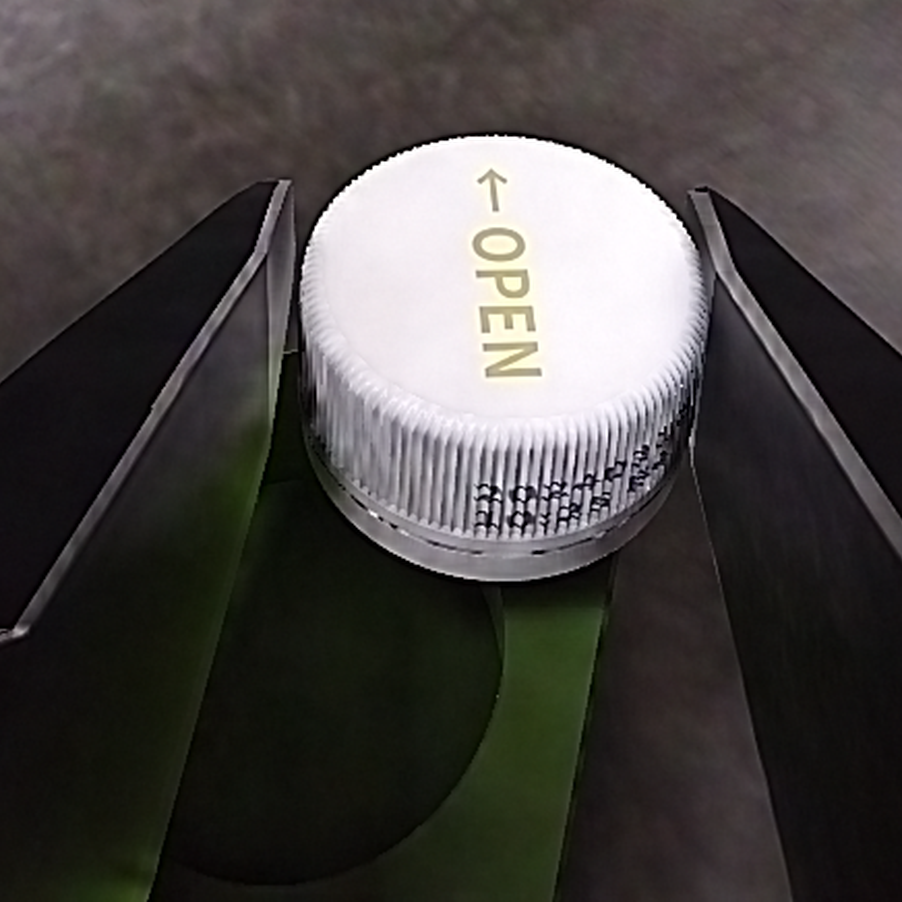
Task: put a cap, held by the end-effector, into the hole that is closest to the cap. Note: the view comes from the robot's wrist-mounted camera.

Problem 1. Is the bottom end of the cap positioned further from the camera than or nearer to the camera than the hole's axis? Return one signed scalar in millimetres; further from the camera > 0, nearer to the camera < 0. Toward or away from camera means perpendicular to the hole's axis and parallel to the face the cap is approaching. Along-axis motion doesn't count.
13.4
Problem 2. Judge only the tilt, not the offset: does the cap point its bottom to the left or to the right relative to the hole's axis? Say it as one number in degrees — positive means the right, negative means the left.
-3
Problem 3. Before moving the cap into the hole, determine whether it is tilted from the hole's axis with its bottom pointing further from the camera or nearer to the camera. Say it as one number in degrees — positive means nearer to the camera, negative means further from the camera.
11
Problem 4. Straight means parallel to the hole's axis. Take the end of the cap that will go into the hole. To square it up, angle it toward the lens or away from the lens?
Away from the lens
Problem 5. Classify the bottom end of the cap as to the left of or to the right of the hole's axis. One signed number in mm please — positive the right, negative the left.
16.0
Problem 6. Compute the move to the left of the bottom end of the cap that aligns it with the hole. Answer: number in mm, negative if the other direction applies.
16.0
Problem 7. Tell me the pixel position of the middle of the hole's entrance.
(290, 632)
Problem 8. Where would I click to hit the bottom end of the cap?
(494, 405)
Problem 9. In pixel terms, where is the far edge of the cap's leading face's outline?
(475, 261)
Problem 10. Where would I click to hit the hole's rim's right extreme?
(503, 614)
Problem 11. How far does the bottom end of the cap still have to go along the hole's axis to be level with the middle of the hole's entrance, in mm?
5.7 mm
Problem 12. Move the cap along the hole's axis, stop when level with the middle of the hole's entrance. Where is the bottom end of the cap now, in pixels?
(492, 440)
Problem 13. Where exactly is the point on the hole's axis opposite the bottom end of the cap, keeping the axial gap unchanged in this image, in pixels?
(285, 600)
